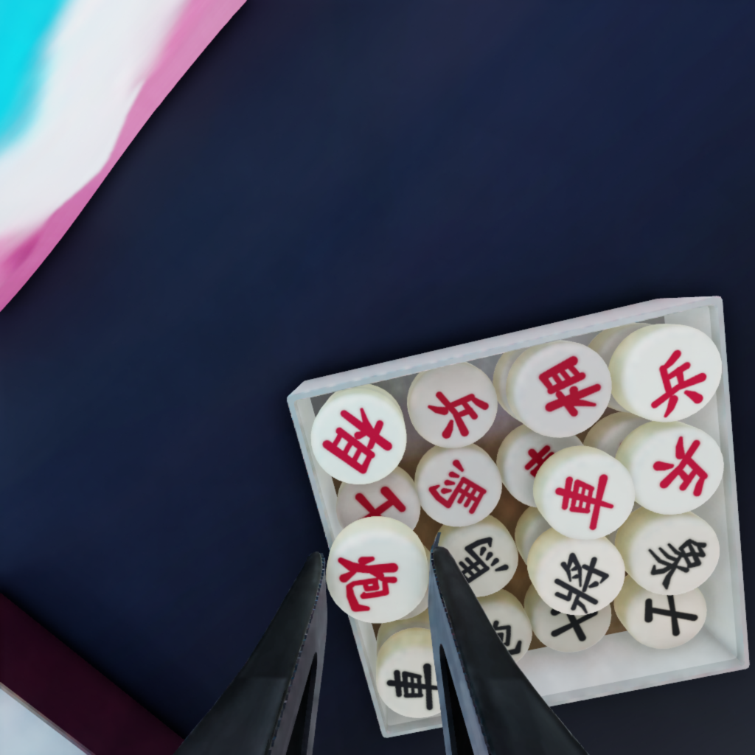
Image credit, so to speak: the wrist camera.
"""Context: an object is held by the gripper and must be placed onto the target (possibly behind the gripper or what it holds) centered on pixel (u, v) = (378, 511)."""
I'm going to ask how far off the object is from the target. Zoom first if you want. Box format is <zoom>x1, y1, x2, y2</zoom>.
<zoom>280, 390, 510, 620</zoom>
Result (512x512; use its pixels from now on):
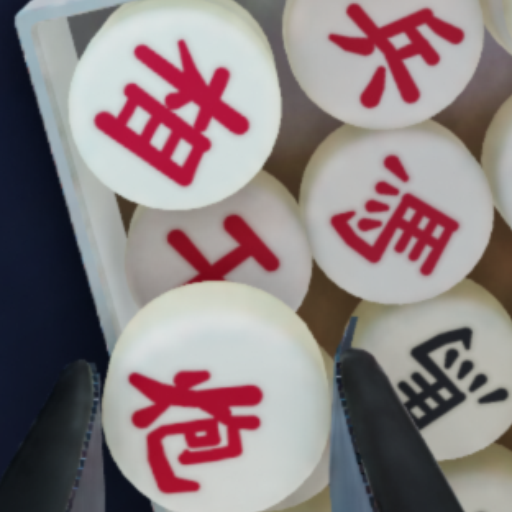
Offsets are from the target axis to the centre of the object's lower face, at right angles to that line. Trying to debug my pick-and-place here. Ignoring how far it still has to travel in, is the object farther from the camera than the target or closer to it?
Farther
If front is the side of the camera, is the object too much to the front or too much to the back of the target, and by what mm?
Too much to the back, 6 mm.
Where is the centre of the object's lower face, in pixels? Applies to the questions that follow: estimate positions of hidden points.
(216, 373)
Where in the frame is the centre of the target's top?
(218, 270)
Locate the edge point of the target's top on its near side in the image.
(218, 181)
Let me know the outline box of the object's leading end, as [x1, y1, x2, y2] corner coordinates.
[110, 275, 322, 468]
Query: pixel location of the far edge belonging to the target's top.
(217, 355)
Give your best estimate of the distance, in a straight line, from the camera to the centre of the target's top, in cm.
12.4 cm
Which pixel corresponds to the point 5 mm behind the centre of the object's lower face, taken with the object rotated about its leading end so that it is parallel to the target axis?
(216, 401)
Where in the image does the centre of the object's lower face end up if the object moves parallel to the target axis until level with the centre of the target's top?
(217, 311)
